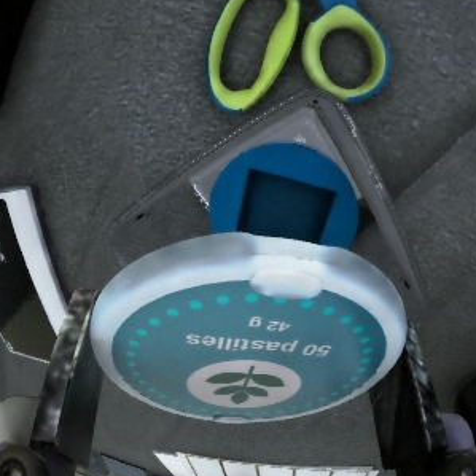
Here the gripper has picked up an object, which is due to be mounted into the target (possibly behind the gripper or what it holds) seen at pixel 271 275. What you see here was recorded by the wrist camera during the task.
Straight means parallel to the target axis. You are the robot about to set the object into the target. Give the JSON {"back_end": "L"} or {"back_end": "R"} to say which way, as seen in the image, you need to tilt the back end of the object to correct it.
{"back_end": "L"}

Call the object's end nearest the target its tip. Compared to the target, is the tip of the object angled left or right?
Left.

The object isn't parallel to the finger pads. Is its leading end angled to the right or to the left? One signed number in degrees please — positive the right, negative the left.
0.0

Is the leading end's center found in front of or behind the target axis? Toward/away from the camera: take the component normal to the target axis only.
In front

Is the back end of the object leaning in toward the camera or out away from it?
away

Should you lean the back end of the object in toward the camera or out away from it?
toward

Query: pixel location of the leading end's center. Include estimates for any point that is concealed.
[249, 355]

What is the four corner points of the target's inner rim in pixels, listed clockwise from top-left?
[103, 236], [323, 85], [430, 321], [240, 383]

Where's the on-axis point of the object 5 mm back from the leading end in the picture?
[249, 373]

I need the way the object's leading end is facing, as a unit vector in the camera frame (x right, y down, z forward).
[-0.03, -0.80, 0.60]

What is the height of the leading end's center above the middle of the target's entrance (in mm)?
44 mm

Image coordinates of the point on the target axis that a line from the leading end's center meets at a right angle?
[252, 369]

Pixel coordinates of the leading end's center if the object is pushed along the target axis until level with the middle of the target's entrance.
[269, 263]

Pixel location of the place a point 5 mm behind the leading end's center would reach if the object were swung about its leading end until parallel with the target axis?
[245, 370]
